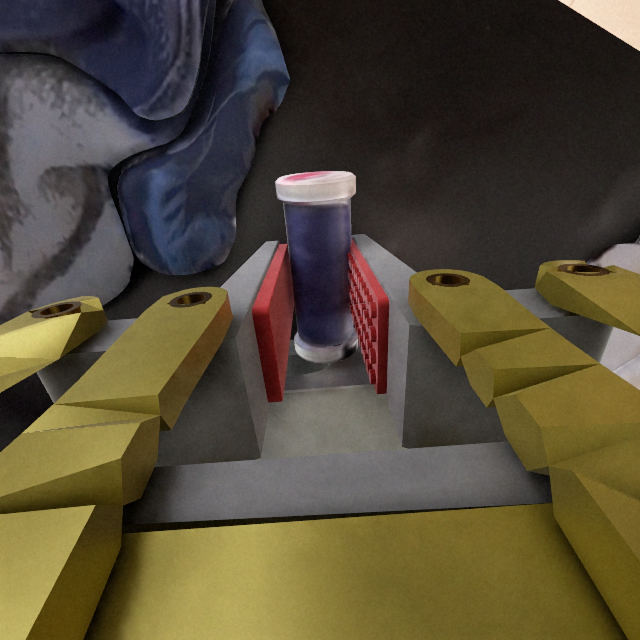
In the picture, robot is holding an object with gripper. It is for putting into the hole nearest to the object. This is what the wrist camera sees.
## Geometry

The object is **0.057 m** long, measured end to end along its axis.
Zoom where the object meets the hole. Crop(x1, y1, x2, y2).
crop(170, 120, 470, 420)
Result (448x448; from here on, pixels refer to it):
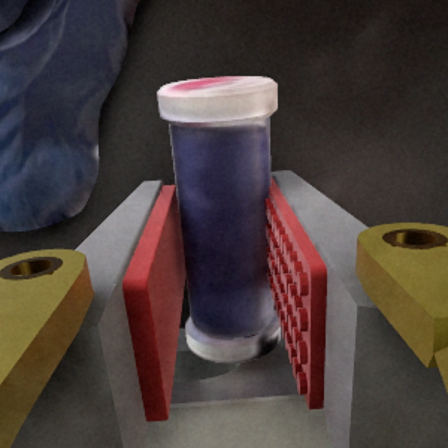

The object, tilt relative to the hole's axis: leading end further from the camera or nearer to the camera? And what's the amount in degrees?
further, 23°

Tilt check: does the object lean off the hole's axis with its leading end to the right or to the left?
right

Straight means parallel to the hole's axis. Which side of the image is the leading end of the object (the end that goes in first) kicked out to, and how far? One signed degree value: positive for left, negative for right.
-2°

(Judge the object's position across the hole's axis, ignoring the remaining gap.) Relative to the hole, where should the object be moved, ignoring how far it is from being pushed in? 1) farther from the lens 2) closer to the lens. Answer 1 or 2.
2

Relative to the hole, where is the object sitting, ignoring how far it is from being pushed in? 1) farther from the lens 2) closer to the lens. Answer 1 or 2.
1

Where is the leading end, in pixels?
(233, 338)

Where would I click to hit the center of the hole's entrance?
(182, 364)

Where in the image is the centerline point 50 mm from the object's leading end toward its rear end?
(220, 128)

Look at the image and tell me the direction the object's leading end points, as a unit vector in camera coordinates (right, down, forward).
[0.06, 0.85, 0.53]

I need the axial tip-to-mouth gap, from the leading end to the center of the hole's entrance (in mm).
4.4 mm

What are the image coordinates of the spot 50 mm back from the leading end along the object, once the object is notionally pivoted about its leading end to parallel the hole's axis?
(222, 127)

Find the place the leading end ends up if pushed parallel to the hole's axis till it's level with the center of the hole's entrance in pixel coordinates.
(234, 356)
